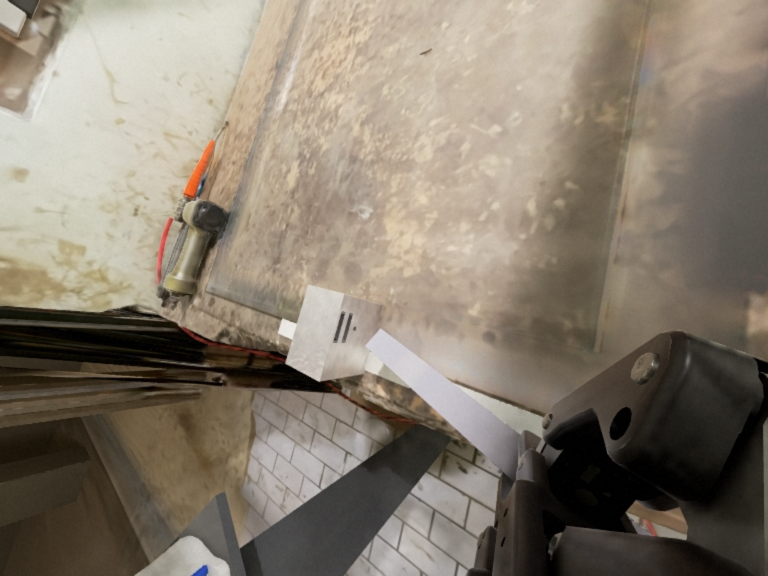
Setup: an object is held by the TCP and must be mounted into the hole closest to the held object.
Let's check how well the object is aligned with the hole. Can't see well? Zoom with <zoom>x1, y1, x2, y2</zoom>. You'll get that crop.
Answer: <zoom>290, 250, 460, 420</zoom>
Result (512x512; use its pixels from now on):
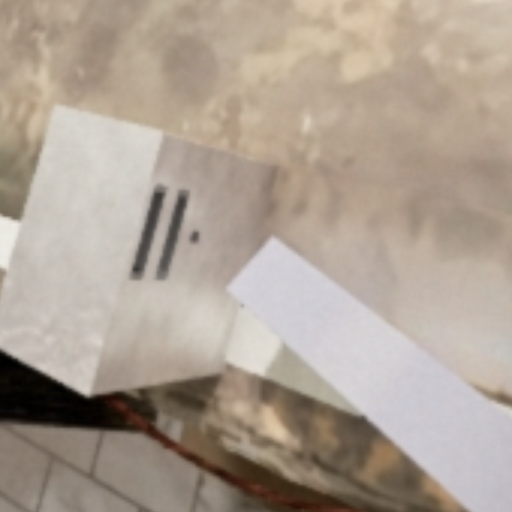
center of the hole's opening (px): x=172, y=234
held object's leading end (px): x=250, y=263
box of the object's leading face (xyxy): [225, 236, 274, 290]
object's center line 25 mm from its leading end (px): x=306, y=309
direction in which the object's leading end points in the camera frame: [-0.61, -0.34, 0.72]
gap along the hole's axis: 29.0 mm
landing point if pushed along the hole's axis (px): x=172, y=236
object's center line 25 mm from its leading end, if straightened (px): x=326, y=289
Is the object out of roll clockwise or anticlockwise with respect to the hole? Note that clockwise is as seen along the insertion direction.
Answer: clockwise
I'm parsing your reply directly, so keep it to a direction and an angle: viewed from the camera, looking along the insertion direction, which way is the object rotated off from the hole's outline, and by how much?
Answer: clockwise 25°
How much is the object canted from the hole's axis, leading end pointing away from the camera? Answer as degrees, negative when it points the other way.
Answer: 13
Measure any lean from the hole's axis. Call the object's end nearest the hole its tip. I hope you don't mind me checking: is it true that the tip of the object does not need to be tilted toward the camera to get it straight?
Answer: No
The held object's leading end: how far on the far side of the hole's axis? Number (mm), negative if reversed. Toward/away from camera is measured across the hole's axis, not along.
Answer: 0.0
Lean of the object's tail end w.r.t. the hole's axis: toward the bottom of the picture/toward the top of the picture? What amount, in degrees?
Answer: 15 deg down
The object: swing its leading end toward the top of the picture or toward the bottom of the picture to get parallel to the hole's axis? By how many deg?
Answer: 15 deg down
